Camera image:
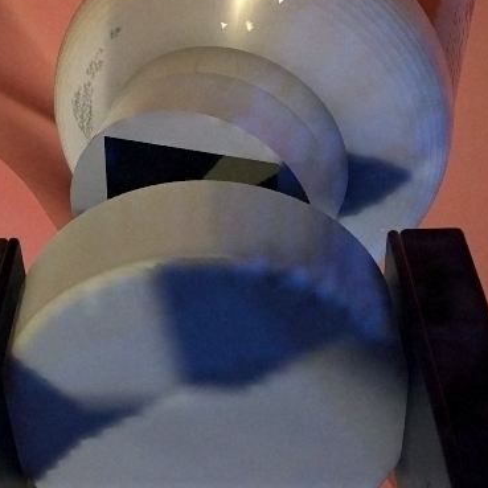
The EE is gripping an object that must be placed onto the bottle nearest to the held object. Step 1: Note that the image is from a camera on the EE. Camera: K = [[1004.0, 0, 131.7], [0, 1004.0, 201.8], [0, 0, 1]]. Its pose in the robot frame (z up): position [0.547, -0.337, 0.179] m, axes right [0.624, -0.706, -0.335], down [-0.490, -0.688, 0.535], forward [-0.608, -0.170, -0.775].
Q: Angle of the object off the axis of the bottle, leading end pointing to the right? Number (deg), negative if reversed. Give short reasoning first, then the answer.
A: Leading end at (202, 337)
10 mm back along its center line: (202, 407)
If it were straight, that would be at (174, 403)
The difference has a component of 27.6 px to the right
At about 10.42 px/mm, that's 27.6 / 10.42 = 2.6 mm
Its back end leans asin(2.6 / 10) = 15° that way, so its leading end points to the left
So: -15

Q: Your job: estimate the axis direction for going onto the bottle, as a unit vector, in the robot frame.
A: [0.00, 0.00, -1.00]

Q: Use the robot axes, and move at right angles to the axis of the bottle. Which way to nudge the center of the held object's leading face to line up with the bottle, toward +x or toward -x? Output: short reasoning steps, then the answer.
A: Move to the right ≈ -6.9 mm, along [0.40, -0.92, 0.00]
Move away from the viewer ≈ 1.8 mm, along [-0.92, -0.40, 0.00]
x: -6.9 × 0.4 + 1.8 × -0.92 = -4.4 mm
So: -x

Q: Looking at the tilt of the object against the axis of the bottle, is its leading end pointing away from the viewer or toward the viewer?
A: Away

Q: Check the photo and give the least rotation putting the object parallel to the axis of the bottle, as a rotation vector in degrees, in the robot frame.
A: [-12, -11, 0]
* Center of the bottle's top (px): (188, 224)
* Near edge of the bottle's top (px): (234, 124)
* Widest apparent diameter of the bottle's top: 259 px
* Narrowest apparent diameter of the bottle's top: 202 px
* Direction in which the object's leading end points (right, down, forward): [0.06, -0.56, 0.82]
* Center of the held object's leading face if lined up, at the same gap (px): (138, 319)
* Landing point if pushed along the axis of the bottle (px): (246, 239)
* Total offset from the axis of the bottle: 7.1 mm
